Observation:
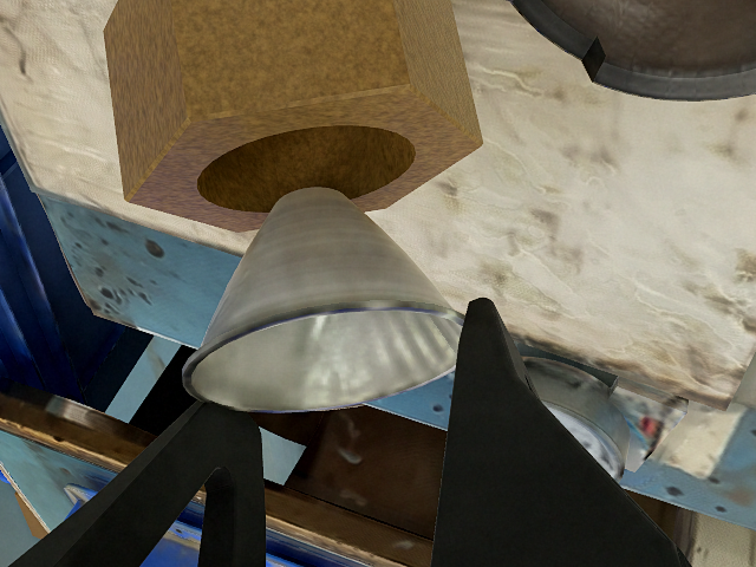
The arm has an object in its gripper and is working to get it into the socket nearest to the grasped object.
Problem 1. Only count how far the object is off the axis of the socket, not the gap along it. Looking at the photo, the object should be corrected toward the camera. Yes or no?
Yes
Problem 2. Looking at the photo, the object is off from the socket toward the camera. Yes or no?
No
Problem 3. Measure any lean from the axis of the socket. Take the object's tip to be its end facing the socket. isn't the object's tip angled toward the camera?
no
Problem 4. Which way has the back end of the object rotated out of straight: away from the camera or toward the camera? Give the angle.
Toward the camera, 12°
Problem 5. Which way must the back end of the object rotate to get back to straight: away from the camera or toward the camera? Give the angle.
Away from the camera, 12°
